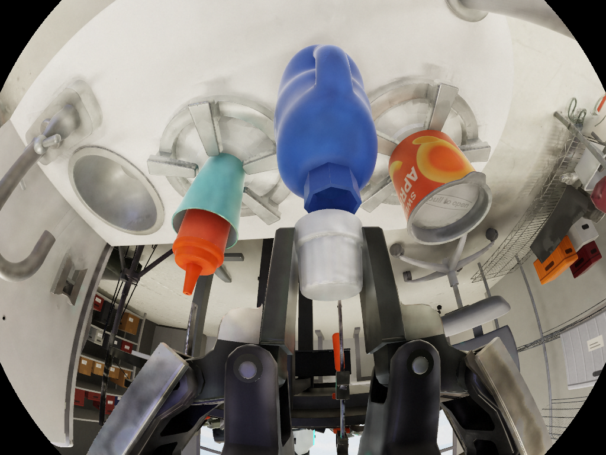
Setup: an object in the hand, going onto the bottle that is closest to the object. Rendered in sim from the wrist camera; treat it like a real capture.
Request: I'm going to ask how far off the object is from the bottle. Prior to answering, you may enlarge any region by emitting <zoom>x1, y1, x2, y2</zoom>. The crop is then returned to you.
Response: <zoom>260, 140, 460, 340</zoom>
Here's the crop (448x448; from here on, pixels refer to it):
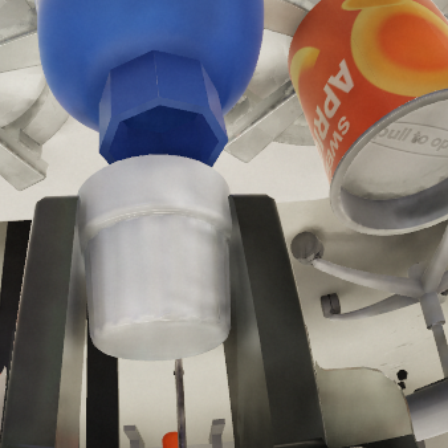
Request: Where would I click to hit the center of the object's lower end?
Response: (153, 201)
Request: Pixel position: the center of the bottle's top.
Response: (164, 146)
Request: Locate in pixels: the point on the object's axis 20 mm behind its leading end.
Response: (159, 319)
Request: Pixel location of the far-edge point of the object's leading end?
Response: (157, 240)
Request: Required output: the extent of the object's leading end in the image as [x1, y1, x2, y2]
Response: [75, 151, 230, 240]
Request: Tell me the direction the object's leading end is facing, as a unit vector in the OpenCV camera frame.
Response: [0.01, -0.82, 0.57]
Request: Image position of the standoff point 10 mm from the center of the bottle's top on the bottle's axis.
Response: (169, 200)
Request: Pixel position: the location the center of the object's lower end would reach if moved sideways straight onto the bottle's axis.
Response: (166, 164)
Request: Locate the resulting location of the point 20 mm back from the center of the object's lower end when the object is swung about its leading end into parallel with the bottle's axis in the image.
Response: (161, 317)
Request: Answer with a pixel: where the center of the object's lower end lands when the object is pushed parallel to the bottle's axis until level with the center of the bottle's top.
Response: (151, 184)
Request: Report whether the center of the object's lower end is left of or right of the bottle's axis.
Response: left
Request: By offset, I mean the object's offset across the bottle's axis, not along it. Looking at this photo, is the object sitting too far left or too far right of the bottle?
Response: It's sitting too far left.
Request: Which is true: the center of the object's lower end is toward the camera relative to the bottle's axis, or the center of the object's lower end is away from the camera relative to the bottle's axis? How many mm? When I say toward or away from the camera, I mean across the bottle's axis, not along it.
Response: away, 9 mm
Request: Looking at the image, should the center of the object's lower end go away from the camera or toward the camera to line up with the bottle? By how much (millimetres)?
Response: toward, 9 mm
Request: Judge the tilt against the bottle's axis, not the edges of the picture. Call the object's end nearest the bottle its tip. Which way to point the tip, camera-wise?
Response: Away from the camera.
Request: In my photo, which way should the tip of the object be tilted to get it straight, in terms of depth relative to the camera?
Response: Away from the camera
